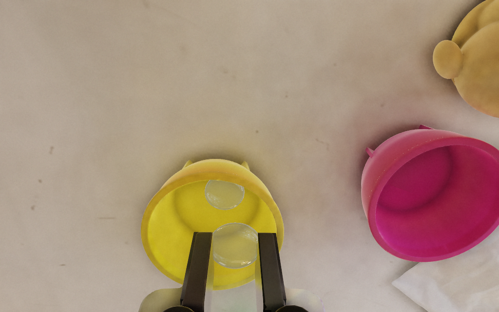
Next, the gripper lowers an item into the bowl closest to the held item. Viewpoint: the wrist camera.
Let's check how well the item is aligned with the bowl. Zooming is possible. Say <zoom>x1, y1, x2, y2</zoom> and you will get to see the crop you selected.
<zoom>110, 22, 400, 312</zoom>
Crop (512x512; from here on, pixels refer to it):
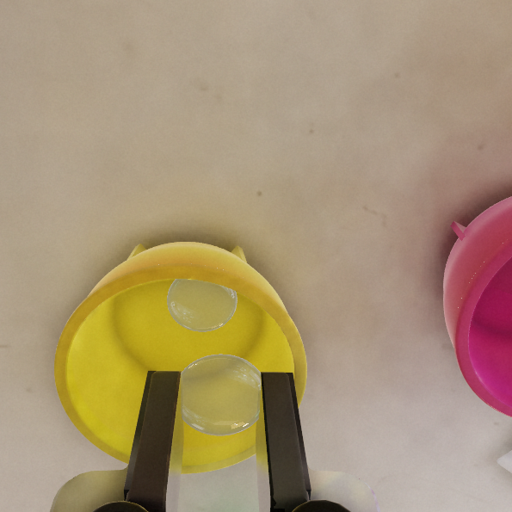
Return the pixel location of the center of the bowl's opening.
(181, 379)
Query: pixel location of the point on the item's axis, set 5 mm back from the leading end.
(220, 401)
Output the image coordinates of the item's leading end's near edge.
(223, 349)
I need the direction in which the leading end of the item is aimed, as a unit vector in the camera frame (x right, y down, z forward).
[-0.02, -0.40, 0.91]
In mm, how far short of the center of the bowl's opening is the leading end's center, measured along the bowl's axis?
5.9 mm
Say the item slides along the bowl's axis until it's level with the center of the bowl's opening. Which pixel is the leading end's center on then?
(221, 371)
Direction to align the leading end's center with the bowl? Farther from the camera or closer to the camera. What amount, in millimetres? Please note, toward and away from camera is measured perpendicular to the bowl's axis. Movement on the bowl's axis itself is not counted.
2.9 mm farther
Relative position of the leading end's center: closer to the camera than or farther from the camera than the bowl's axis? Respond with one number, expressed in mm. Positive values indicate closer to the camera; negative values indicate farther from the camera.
2.9
